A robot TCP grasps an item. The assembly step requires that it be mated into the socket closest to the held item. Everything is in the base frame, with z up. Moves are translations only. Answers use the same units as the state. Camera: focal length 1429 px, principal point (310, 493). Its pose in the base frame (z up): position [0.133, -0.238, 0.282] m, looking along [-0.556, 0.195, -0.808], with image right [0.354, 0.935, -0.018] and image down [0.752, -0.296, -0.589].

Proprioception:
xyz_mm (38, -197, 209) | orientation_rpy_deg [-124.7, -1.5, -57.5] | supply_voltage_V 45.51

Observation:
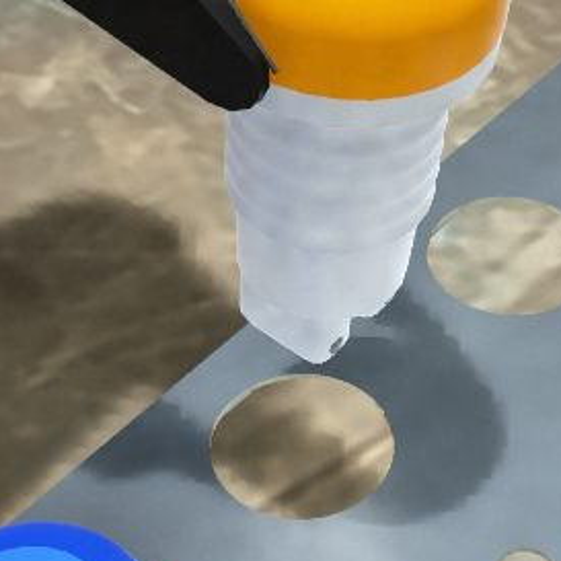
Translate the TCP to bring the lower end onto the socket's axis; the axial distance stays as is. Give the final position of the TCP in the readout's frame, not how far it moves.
(41, -200, 209)
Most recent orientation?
[-124.7, -1.5, -57.5]
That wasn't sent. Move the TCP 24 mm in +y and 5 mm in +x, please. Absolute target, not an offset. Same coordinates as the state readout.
(43, -173, 209)
